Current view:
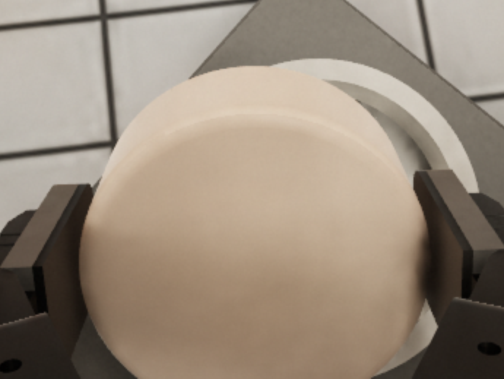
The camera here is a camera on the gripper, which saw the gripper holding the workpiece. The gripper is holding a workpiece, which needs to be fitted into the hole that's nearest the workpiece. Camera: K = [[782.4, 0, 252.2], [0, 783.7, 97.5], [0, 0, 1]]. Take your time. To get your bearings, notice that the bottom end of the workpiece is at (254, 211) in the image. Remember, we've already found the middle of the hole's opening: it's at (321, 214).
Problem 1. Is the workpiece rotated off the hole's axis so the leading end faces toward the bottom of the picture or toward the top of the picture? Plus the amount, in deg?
Up, 31 degrees

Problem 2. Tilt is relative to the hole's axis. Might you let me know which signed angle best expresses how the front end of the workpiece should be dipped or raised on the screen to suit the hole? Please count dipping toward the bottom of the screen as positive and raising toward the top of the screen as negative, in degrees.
+31°

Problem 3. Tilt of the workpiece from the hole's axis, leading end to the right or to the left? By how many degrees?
0 degrees

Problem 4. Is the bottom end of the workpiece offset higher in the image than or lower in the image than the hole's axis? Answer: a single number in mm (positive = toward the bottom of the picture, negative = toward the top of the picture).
1
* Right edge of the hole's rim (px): (459, 214)
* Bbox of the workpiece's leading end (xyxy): [102, 65, 406, 339]
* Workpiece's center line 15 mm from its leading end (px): (254, 247)
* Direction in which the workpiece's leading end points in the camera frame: [-0.01, -0.33, 0.94]
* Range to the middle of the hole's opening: 19.1 cm
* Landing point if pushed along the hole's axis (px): (253, 217)
